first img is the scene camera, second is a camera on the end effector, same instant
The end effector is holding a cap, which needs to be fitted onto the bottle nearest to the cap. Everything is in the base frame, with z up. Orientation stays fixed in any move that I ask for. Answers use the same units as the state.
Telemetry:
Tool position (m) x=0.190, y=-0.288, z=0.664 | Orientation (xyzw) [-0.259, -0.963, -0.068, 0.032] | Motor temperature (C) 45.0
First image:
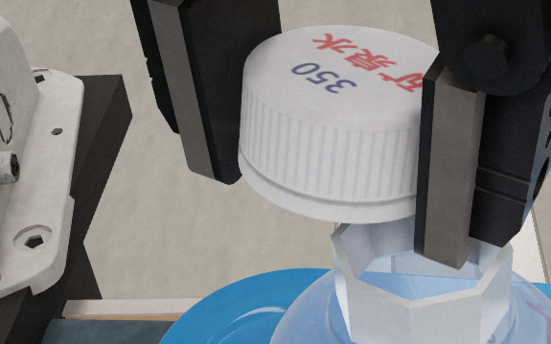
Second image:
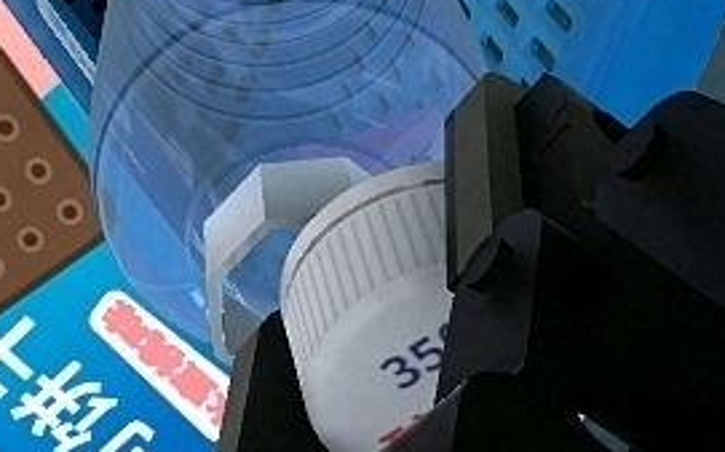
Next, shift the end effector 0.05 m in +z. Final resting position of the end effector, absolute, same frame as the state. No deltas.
x=0.190, y=-0.288, z=0.714
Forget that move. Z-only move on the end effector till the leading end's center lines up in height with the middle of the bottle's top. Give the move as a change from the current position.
x=0.000, y=0.000, z=-0.008
